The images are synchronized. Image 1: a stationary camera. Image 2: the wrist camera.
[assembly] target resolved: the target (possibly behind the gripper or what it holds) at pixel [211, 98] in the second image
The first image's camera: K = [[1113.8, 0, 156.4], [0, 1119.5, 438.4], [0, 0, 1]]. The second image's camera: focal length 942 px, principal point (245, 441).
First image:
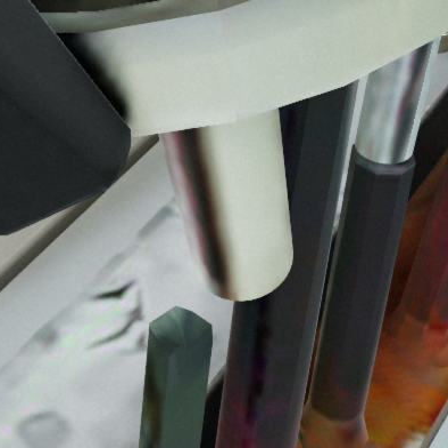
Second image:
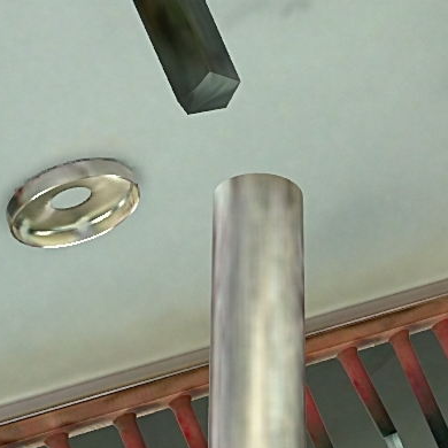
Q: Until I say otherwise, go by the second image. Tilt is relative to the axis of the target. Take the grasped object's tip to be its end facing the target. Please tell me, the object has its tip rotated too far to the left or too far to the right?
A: Too far to the right.
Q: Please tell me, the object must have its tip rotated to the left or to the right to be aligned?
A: To the left.
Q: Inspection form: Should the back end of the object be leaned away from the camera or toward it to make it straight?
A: The back end should be leaned 11° away from the camera.
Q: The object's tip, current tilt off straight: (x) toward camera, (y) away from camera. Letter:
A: y
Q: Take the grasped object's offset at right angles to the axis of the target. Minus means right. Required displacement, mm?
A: 0.7 mm
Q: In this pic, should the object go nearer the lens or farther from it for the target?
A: Nearer
